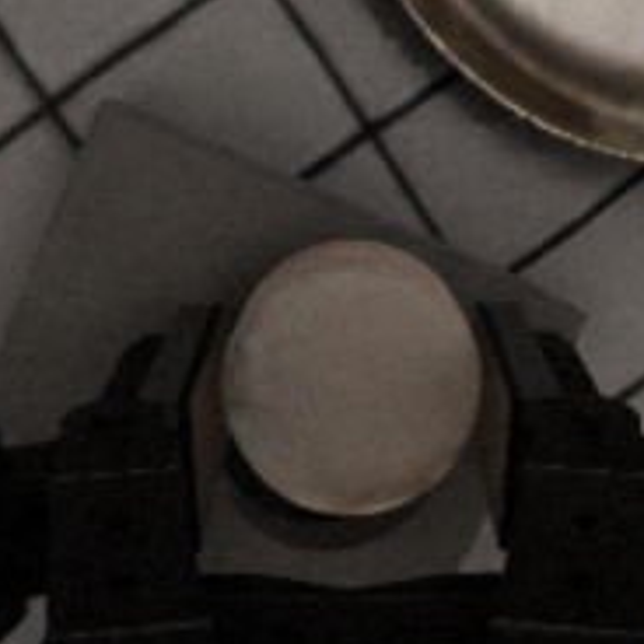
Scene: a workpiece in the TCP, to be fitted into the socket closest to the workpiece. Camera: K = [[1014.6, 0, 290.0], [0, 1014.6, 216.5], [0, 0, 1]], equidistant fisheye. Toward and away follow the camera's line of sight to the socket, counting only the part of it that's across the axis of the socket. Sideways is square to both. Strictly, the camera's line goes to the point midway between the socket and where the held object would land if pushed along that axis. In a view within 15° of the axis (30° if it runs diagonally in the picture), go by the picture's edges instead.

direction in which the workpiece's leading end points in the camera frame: [0.06, -0.12, 0.99]
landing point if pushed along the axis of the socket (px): (343, 347)
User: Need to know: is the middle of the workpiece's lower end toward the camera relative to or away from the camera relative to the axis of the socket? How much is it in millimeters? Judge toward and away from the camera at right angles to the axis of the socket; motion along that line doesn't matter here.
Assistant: toward, 14.4 mm
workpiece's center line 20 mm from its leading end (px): (351, 397)
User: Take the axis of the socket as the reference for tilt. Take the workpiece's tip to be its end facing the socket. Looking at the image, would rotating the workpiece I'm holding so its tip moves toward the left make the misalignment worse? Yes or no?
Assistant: No
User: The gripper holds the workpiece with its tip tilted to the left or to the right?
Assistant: The tip is tilted to the right.
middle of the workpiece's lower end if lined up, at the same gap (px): (339, 456)
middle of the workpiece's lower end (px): (351, 360)
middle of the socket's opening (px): (333, 439)
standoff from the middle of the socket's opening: 7.8 mm
